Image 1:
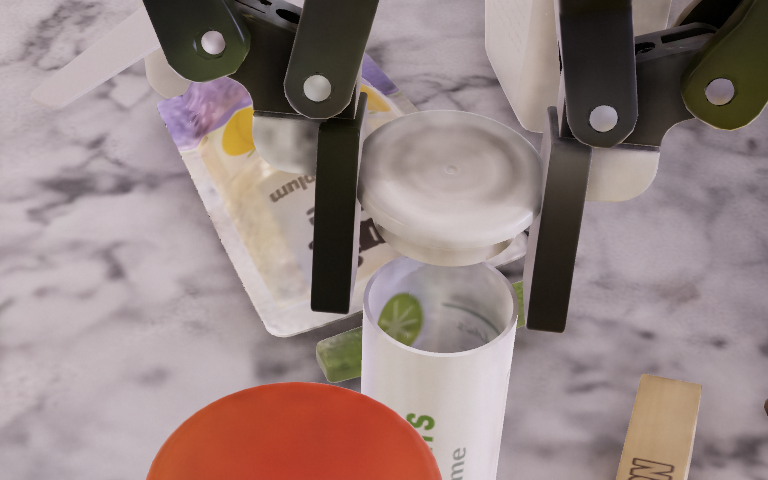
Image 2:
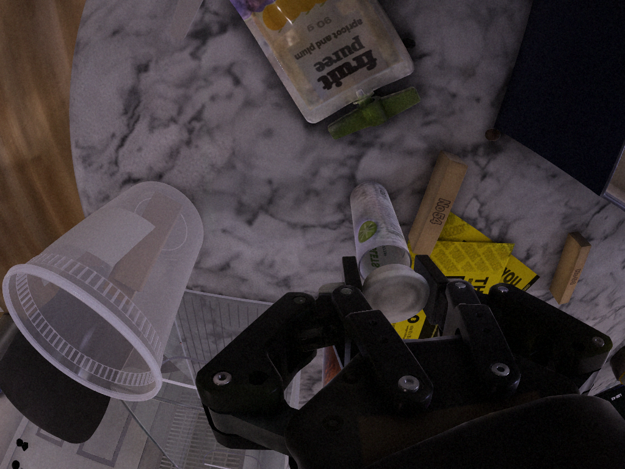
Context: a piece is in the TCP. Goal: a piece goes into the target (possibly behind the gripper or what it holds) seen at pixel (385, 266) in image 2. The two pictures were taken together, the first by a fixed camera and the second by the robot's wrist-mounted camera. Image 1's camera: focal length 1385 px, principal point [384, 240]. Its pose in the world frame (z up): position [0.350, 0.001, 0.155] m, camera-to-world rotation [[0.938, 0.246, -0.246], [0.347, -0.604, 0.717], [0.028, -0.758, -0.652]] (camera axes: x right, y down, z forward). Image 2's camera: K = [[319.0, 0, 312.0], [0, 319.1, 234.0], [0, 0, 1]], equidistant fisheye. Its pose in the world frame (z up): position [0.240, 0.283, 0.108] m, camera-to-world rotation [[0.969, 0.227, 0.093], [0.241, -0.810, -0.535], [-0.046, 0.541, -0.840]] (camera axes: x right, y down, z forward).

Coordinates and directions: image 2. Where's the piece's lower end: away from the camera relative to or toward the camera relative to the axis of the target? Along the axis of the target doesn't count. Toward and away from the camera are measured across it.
toward

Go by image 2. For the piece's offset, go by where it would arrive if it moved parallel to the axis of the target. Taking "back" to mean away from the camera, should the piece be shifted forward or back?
back

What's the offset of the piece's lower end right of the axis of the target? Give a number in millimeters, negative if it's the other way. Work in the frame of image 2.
+0.7

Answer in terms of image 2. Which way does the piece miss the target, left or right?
right

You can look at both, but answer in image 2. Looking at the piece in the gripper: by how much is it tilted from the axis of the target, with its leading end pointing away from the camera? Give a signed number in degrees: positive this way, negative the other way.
-4

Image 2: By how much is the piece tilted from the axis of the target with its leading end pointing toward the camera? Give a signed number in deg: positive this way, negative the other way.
+4
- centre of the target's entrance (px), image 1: [440, 301]
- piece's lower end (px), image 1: [445, 213]
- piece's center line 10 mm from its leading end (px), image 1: [450, 173]
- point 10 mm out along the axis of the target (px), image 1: [443, 262]
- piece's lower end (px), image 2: [390, 284]
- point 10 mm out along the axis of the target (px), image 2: [387, 278]
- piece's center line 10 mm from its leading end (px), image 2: [393, 299]
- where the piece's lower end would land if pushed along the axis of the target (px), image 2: [385, 261]
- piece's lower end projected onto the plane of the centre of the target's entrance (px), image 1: [440, 289]
